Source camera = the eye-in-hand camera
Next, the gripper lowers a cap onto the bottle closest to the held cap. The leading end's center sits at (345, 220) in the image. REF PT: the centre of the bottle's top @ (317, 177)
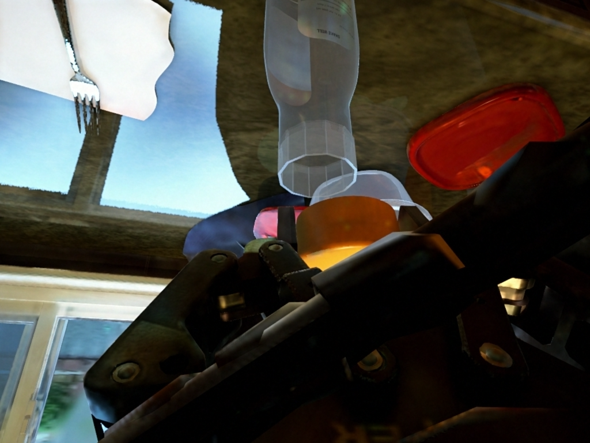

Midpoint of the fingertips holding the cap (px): (344, 223)
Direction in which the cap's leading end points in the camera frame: [-0.03, -0.89, 0.45]
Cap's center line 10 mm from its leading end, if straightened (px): (346, 240)
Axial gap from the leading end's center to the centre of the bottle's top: 30 mm
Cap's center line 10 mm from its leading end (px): (347, 240)
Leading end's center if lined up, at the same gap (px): (320, 228)
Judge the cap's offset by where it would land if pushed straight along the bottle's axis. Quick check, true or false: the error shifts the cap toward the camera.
True
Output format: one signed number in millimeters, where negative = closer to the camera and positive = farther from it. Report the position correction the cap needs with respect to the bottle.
7
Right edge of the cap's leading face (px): (395, 217)
